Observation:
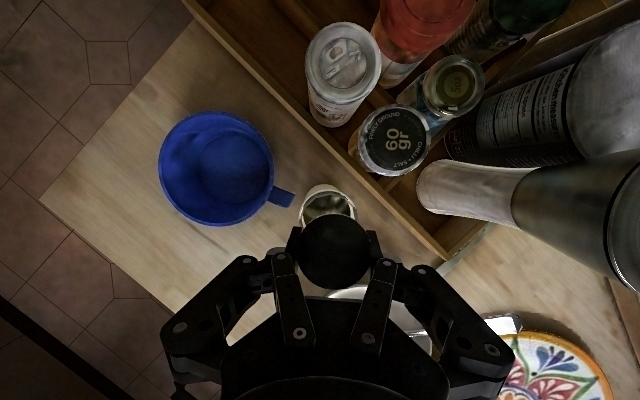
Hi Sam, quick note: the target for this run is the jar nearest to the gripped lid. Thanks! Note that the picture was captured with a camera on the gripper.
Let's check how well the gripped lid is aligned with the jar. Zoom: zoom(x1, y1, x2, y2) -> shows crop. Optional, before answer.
zoom(250, 130, 440, 320)
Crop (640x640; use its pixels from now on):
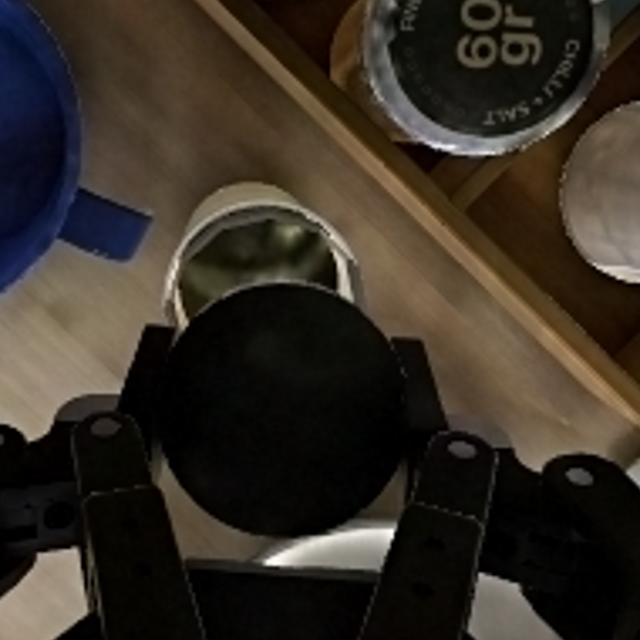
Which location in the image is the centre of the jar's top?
(266, 314)
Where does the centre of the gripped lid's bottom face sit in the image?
(281, 397)
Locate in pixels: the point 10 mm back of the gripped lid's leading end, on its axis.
(281, 406)
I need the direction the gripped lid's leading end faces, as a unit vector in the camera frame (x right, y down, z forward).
[0.04, -0.01, 1.00]
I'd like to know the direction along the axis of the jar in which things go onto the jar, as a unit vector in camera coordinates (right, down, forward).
[-0.02, -0.13, 0.99]
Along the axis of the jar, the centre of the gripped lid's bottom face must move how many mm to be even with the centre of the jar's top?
Unclear from nearly end-on: roughly 0 to 18 mm. A look from the side would help.
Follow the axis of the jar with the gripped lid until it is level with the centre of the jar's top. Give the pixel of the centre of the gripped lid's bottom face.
(279, 387)
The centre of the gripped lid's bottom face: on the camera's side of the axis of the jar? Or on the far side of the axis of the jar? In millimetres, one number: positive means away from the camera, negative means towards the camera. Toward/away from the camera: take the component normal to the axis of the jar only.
17
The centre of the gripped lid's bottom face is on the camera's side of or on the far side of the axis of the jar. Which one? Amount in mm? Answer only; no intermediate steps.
17 mm to the far side
